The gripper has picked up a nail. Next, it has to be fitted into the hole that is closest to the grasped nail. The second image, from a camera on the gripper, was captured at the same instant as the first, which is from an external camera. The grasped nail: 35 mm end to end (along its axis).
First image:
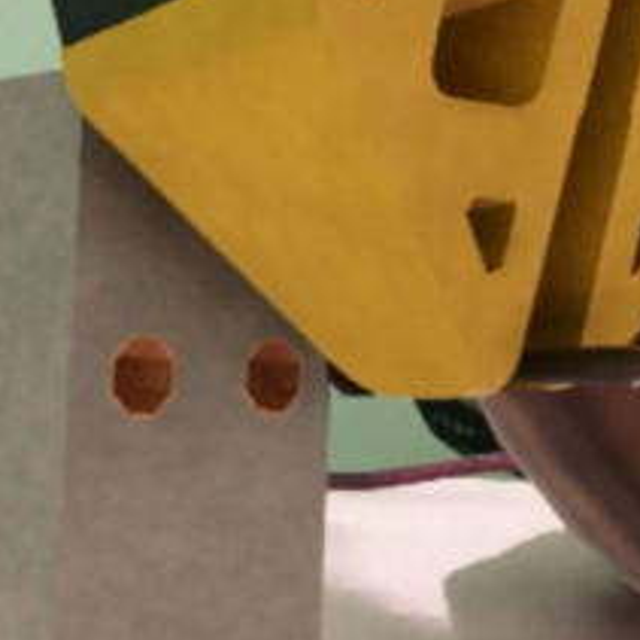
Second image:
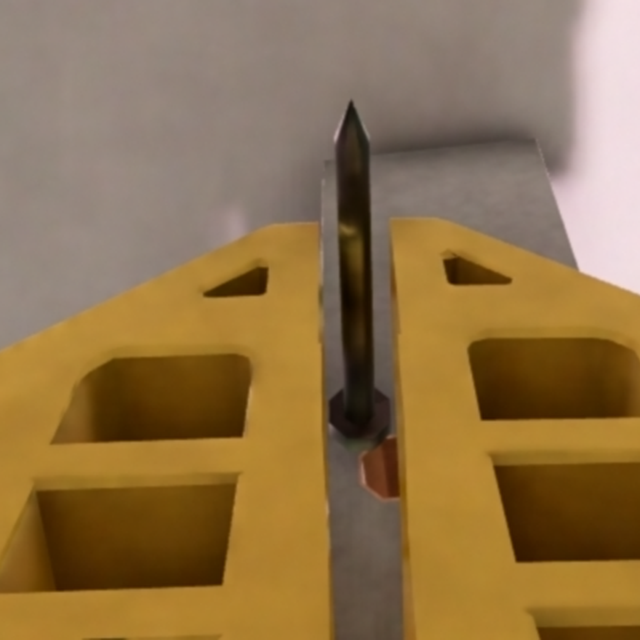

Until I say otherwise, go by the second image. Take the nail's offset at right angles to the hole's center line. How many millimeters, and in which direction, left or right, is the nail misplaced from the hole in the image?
2.7 mm, left
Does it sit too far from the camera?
No.
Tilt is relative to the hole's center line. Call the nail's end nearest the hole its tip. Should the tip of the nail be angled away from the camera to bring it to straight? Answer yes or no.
no
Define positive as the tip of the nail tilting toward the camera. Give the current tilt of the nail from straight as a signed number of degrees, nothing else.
-5
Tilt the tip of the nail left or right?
Right
